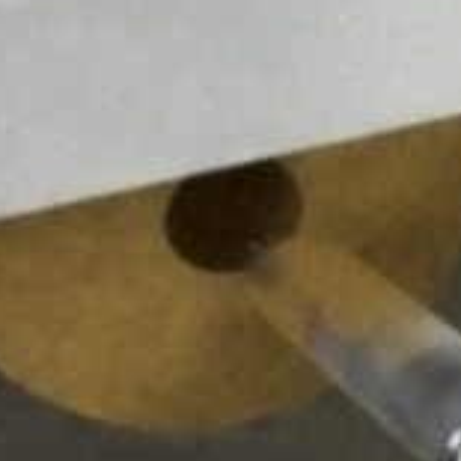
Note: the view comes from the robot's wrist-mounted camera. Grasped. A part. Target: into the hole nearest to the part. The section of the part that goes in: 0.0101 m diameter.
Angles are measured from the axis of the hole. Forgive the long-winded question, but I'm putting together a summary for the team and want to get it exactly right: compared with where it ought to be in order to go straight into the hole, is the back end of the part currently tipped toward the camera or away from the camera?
Toward
